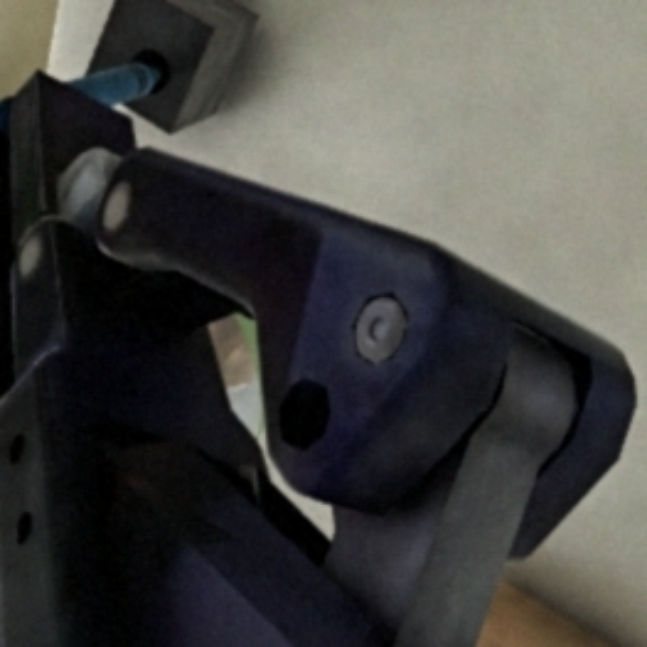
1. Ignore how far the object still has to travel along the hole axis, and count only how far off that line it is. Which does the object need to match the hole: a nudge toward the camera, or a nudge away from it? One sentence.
It needs a nudge away from the camera.
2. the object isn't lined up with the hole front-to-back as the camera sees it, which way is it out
forward, toward the camera
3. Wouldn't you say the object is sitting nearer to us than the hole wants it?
Yes
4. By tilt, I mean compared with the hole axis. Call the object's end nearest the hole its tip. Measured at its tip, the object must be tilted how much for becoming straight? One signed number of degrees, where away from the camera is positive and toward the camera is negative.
-11°
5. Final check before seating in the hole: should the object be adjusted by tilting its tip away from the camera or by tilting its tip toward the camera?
It should be adjusted by tilting its tip 11° toward the camera.
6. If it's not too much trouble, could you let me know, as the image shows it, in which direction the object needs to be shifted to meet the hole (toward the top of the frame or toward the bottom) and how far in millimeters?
Toward the top of the frame, 1 mm
